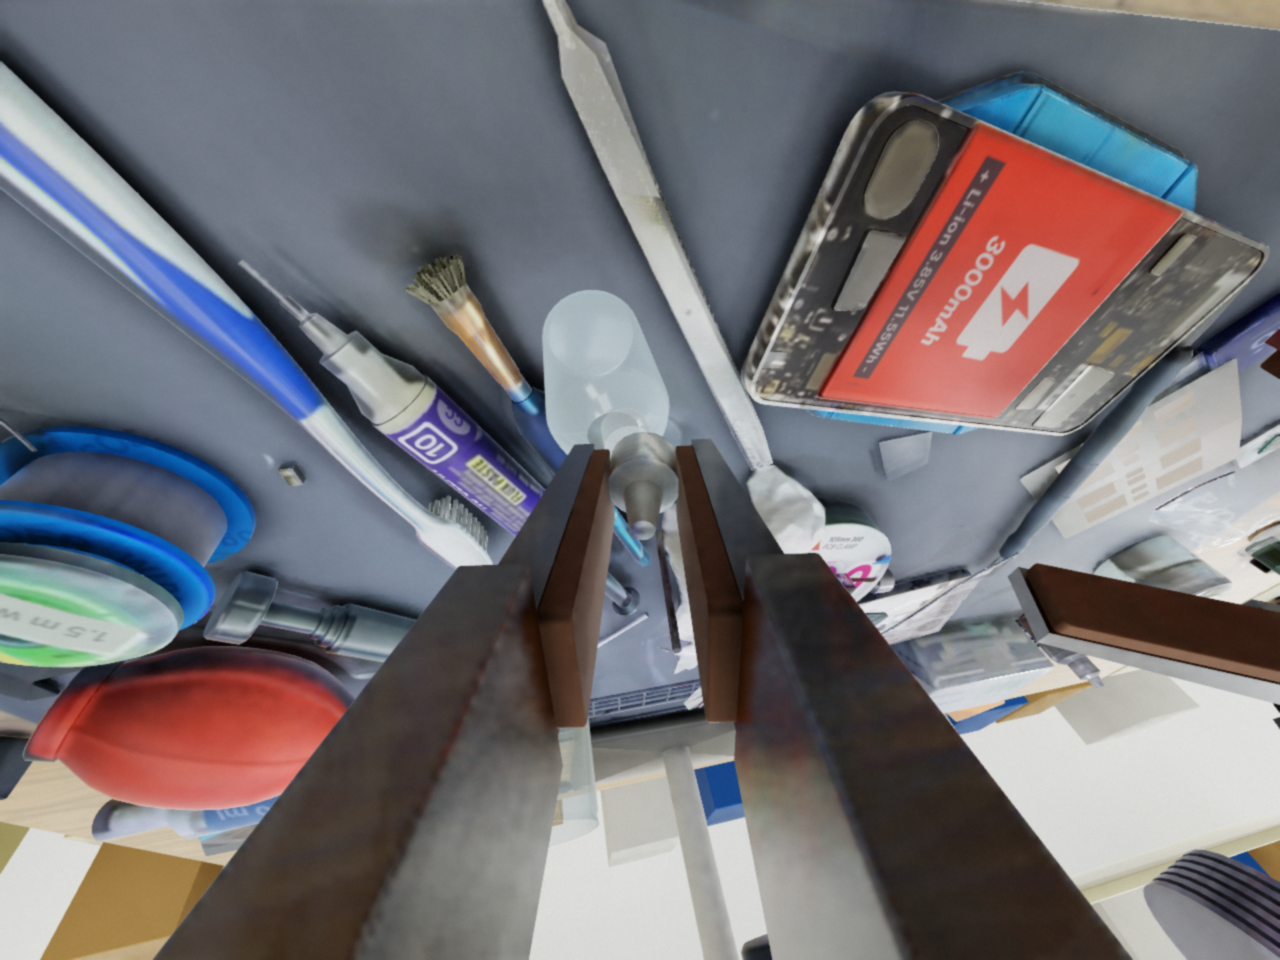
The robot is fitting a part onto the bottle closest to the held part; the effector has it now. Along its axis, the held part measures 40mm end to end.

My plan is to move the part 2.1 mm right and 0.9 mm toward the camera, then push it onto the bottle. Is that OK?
No. That move goes the wrong way. Swing the part's back end 10.3° right and 10.3° away from the camera, pivoting on its leading end. Shift the part 2.1 mm left and 0.9 mm toward the camera. Then guide it straight on.
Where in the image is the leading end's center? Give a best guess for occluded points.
(644, 460)
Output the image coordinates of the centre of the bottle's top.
(628, 445)
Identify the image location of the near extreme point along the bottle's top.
(622, 426)
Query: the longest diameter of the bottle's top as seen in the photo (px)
48
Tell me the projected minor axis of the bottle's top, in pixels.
37
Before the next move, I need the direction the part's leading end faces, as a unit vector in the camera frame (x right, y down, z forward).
[0.02, -0.59, 0.81]
